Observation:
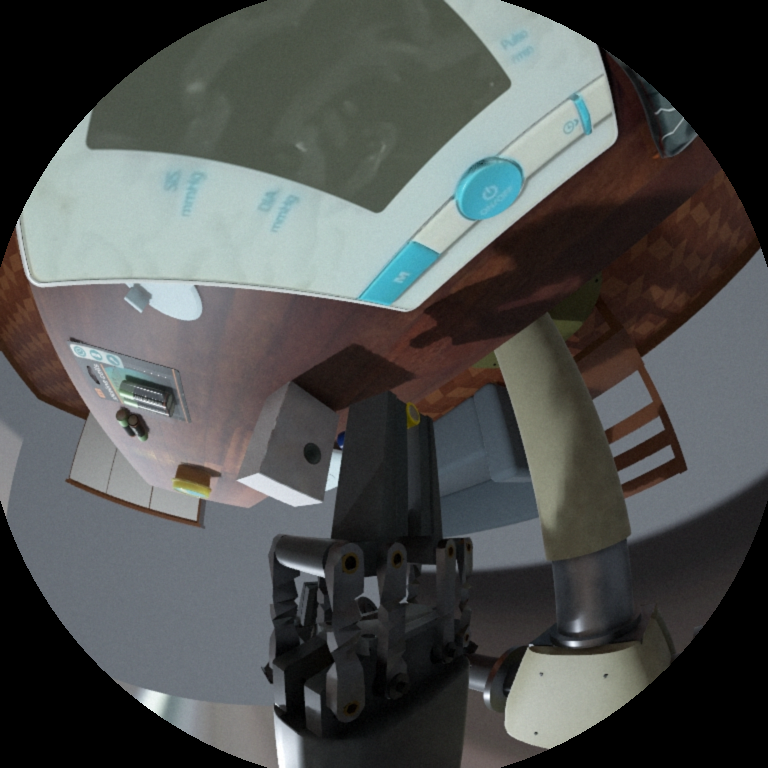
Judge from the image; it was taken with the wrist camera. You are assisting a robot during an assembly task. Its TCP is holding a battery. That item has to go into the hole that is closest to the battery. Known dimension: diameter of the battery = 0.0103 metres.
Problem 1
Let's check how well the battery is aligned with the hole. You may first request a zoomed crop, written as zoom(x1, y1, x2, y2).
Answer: zoom(250, 390, 370, 510)
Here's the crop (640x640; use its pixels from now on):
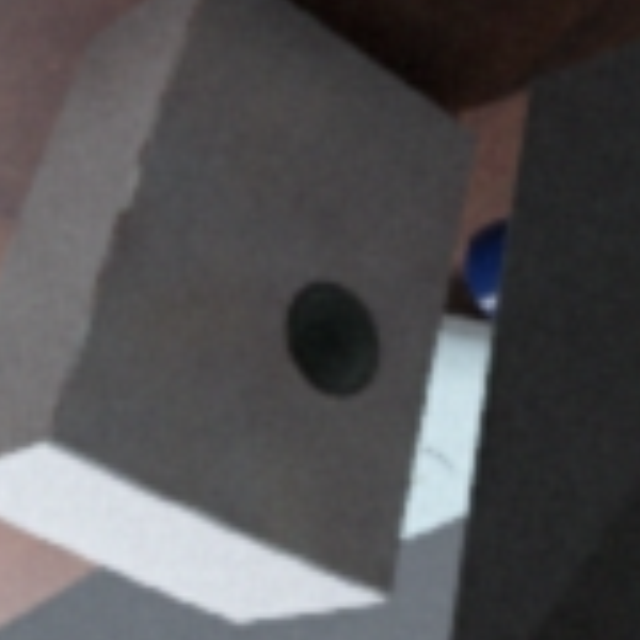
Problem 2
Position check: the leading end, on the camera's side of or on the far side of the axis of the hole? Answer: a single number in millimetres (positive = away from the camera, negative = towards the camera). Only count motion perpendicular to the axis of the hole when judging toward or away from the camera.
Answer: -9.4
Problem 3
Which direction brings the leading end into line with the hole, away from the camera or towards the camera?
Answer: Away
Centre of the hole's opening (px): (333, 339)
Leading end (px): (491, 280)
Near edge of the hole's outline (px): (298, 351)
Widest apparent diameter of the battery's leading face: 99 px
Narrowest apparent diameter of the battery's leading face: 66 px
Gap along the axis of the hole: 36.3 mm
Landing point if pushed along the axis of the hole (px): (274, 359)
